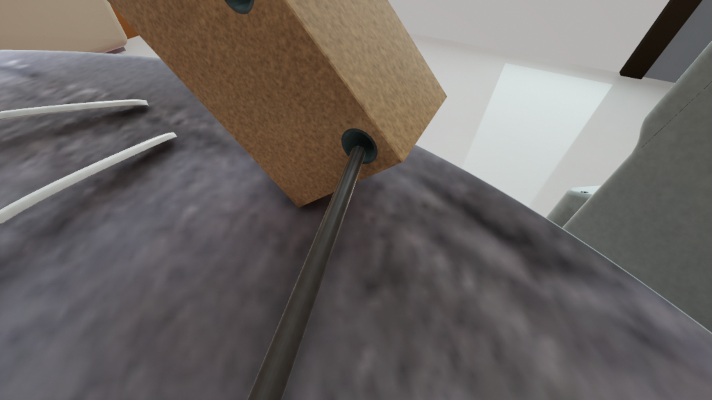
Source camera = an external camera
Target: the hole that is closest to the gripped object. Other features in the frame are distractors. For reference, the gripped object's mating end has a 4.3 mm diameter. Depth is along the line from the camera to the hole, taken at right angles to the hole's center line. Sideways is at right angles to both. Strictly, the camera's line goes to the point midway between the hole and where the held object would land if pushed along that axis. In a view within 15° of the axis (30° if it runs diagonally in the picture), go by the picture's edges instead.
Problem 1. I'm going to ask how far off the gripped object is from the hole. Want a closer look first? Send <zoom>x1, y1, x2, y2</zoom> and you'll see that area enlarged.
<zoom>270, 90, 400, 220</zoom>
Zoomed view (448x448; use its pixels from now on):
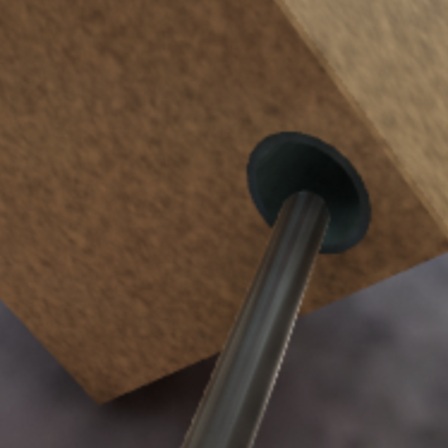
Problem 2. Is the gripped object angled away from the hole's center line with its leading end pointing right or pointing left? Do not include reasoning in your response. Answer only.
left
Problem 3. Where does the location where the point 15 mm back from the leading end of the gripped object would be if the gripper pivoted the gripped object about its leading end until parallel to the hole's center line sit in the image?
(212, 315)
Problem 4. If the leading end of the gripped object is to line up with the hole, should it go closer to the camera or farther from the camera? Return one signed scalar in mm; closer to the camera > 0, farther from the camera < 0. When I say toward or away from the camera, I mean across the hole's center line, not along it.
+0.1
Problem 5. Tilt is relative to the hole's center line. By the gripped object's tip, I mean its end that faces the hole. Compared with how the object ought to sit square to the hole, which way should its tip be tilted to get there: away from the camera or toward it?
Toward it
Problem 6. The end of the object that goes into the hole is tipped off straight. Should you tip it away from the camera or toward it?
toward
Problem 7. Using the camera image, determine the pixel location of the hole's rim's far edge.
(280, 226)
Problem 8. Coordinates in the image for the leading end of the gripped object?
(308, 206)
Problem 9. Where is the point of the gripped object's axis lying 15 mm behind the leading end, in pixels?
(262, 328)
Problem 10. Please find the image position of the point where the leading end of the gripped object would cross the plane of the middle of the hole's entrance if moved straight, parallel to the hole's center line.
(312, 201)
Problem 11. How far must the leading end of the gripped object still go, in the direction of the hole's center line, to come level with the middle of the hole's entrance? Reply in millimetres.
0.7 mm
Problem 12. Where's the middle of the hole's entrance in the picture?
(307, 195)
